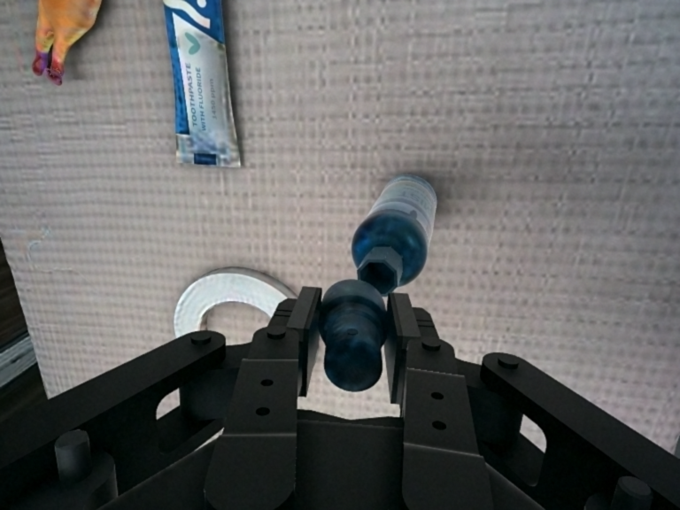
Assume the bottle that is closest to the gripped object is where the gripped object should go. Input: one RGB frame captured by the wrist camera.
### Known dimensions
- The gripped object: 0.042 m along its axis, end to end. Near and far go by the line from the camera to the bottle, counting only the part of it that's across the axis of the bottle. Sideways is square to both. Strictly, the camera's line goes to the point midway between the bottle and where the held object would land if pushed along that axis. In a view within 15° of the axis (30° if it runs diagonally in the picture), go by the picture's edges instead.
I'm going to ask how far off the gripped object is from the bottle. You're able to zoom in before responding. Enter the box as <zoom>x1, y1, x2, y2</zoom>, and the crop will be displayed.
<zoom>250, 240, 440, 430</zoom>
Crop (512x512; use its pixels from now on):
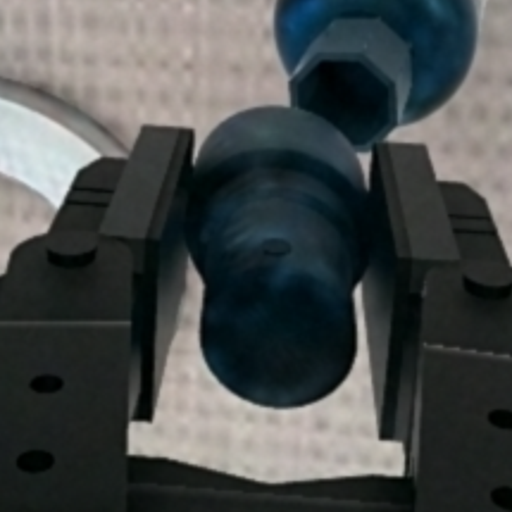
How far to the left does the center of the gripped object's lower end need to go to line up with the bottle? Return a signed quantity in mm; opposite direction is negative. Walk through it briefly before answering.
Leading end at (278, 183), bottle at (342, 104)
Gap along the axis ≈ 29.1 mm
Pushed straight on, it lands at (318, 100)
Its miss has a component of 23.9 px to the left
Scale that way ≈ 6.15 px/mm
Offset = 23.9 / 6.15 = 3.9 mm
Final answer: -3.9
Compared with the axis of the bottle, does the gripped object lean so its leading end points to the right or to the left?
left
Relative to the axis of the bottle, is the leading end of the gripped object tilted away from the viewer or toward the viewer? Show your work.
If it were straight, the gripped object would be seen about 31° from end-on
It's seen about 23° from end-on
Its back end leans 31 - 23 = 8° toward the viewer, so its leading end points away from the viewer
Final answer: away
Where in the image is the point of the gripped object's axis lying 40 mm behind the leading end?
(269, 330)
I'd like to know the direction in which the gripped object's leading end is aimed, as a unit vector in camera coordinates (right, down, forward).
[0.06, -0.28, 0.96]
